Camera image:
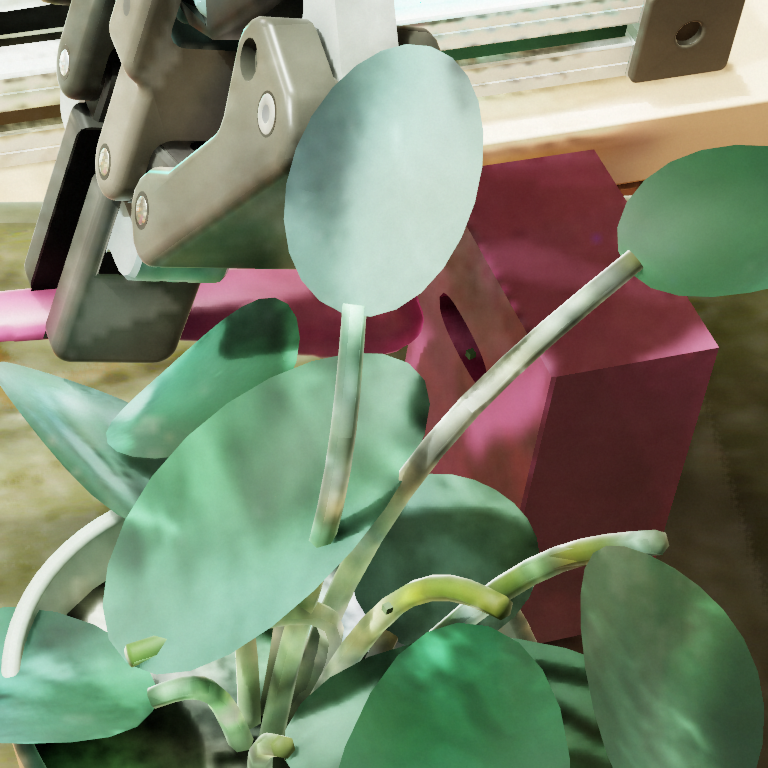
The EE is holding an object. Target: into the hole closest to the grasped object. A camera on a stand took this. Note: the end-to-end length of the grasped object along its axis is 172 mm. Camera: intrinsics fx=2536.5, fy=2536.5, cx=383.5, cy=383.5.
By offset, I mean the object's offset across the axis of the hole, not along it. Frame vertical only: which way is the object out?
Toward the top
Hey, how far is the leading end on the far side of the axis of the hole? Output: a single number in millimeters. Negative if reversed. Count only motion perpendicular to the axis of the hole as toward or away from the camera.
-5.2
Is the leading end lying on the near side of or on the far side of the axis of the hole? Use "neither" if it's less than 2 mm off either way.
near side
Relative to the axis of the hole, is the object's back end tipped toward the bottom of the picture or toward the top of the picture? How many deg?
7° up
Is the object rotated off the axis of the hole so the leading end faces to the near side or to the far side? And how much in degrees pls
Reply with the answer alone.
1° to the near side
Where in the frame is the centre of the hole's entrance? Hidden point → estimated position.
[463, 340]
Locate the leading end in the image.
[421, 307]
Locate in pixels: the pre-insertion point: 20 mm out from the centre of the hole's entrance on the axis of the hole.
[360, 358]
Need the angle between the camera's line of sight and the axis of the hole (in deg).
69
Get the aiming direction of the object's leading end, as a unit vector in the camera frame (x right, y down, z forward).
[0.95, -0.04, 0.31]
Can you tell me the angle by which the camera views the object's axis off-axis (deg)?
71
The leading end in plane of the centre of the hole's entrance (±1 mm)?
no
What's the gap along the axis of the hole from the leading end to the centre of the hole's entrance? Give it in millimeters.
8.8 mm
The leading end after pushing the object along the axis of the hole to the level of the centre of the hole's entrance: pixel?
[466, 300]
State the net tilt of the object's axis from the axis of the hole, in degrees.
7
